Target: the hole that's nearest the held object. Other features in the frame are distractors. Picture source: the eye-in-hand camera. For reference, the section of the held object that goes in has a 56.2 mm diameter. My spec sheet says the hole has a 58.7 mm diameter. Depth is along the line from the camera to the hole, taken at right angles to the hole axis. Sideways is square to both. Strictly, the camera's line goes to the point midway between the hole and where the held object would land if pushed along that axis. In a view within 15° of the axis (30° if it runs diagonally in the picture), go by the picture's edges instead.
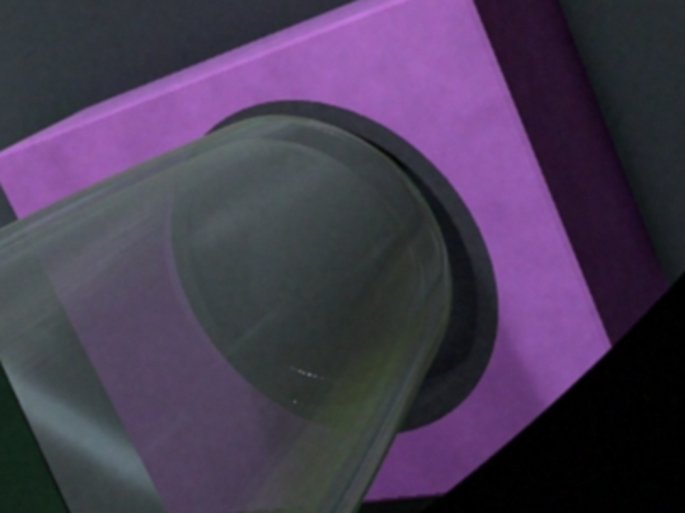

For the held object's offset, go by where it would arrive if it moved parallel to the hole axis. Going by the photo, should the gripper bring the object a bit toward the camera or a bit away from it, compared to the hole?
A bit away from the camera, 4 mm.
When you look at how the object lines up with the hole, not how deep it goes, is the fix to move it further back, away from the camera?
Yes
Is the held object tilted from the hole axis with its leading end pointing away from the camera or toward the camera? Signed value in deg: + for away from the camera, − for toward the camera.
1
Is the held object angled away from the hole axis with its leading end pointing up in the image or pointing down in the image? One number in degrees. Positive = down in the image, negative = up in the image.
-1
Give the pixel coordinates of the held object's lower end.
[313, 255]
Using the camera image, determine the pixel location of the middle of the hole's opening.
[324, 275]
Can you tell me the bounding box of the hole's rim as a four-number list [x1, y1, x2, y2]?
[187, 121, 476, 417]
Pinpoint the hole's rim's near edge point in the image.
[426, 184]
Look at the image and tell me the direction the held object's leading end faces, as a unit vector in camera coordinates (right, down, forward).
[0.43, -0.39, 0.81]
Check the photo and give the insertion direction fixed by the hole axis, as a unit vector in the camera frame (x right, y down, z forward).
[0.46, -0.39, 0.80]
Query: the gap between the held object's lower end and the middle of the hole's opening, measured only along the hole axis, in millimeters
3 mm
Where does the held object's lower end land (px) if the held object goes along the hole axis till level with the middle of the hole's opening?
[322, 247]
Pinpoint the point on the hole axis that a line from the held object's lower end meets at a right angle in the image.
[314, 284]
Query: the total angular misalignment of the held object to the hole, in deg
2°
